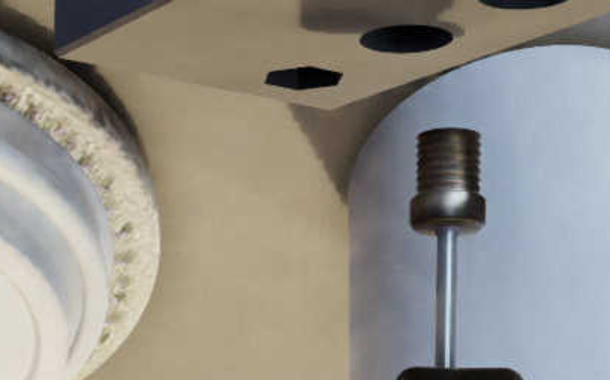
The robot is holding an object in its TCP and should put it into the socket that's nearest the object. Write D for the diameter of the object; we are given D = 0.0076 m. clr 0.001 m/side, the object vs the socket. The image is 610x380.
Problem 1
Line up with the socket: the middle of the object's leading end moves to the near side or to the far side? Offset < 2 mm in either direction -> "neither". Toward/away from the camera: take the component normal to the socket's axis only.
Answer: neither

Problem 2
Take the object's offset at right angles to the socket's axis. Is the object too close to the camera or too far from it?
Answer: Too close

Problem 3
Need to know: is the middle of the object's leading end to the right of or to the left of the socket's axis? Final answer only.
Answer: Right

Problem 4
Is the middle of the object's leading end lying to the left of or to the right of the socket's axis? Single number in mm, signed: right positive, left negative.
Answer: 4.4

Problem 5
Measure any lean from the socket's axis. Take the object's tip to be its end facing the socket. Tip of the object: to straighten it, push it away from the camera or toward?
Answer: Toward

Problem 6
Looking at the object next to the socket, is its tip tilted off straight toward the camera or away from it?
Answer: Its tip is tilted off away from the camera.

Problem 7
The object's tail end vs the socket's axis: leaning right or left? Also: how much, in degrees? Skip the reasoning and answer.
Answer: 1° left
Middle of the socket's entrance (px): (406, 39)
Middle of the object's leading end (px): (448, 137)
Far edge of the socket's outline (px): (406, 53)
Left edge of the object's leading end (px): (416, 138)
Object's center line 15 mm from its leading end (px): (446, 281)
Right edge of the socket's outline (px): (453, 37)
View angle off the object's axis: 73°
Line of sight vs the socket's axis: 73°

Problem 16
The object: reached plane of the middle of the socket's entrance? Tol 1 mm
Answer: No
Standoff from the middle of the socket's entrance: 10.8 mm
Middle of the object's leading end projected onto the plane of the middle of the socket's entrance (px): (449, 33)
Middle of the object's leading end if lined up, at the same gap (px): (405, 142)
